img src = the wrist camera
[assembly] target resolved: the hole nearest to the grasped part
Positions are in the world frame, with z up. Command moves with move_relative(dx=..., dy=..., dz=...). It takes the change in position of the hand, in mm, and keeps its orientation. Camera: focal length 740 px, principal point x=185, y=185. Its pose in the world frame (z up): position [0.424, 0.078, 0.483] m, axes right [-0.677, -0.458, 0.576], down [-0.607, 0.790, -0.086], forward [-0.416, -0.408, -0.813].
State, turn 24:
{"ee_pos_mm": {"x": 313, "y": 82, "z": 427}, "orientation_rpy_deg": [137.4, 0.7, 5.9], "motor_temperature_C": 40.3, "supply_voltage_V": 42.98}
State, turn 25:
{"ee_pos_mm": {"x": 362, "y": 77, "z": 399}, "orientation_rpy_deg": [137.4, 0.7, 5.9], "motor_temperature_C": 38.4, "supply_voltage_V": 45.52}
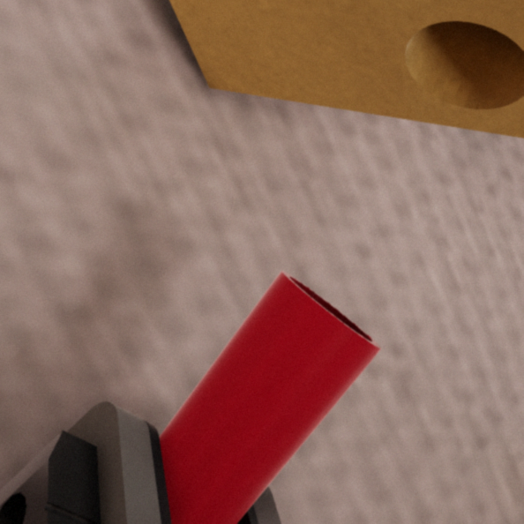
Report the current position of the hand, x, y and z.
{"x": 362, "y": 77, "z": 399}
